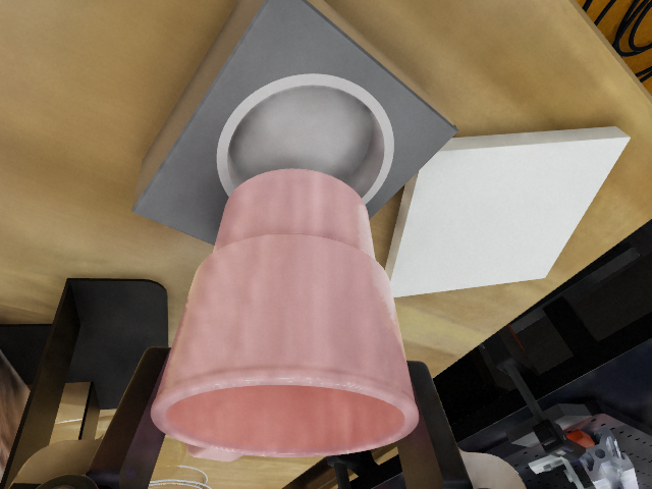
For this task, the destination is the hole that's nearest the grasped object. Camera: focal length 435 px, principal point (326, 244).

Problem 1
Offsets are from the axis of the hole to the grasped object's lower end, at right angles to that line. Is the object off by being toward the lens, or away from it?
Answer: Away from the lens, 13 mm.
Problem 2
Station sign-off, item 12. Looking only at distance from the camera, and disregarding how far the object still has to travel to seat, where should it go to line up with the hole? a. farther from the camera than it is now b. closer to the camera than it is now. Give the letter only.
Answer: b
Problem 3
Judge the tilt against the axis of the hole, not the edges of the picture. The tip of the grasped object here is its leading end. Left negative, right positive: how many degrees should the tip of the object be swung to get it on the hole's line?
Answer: -11.5°
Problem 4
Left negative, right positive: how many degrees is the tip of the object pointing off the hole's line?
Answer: 11.5°
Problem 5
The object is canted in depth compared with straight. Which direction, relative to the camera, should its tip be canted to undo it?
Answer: Away from the camera
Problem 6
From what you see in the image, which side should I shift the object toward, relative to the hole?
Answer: The right
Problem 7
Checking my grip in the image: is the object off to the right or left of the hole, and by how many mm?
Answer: Left, 8 mm
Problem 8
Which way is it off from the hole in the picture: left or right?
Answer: Left
